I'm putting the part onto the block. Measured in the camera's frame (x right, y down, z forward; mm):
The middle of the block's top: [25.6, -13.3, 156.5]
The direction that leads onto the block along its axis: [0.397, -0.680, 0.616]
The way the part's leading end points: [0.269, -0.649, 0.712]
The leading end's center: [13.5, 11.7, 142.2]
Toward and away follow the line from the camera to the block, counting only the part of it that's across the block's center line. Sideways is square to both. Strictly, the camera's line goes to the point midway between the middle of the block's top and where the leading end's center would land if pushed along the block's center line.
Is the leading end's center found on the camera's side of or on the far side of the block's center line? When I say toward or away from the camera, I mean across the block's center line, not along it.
Far side
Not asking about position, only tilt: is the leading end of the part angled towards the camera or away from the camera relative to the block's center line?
Away
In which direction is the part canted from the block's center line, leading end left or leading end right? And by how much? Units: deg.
Left, 6°
